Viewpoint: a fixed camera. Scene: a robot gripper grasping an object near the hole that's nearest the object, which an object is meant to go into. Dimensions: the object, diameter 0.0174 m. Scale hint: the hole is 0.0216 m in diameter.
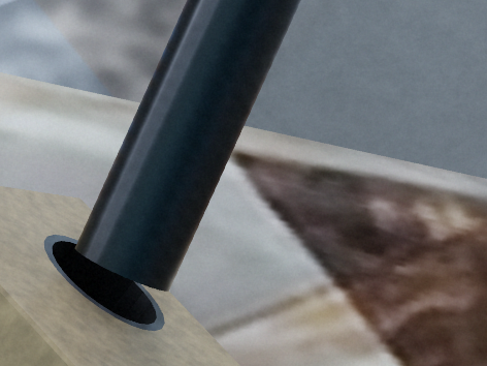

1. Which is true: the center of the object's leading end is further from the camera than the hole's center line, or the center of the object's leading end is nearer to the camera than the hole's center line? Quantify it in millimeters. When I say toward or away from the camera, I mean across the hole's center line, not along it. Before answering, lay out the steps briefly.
Leading end at x=122, y=269, hole at x=104, y=282
Gap along the axis ≈ 5.2 mm
Pushed straight in, it lands at x=104, y=292
Its miss has a component of 7.9 px nearer to the camera
Scale that way ≈ 1.85 px/mm
Offset = 7.9 / 1.85 = 4.3 mm
Answer: Nearer, 4.3 mm
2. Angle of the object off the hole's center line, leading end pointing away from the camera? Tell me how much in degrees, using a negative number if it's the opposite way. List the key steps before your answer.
If it were straight, the object would be seen about 72° from end-on
It's seen about 83° from end-on
Its tail end leans 83 - 72 = 11° further from the camera, so its leading end points nearer to the camera
Answer: -11
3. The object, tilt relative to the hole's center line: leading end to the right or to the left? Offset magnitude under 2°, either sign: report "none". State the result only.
Right
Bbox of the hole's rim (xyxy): [52, 240, 156, 324]
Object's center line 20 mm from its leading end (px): x=171, y=161
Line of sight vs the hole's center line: 72°
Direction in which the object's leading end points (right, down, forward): [-0.41, 0.91, 0.07]
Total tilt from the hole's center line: 16°
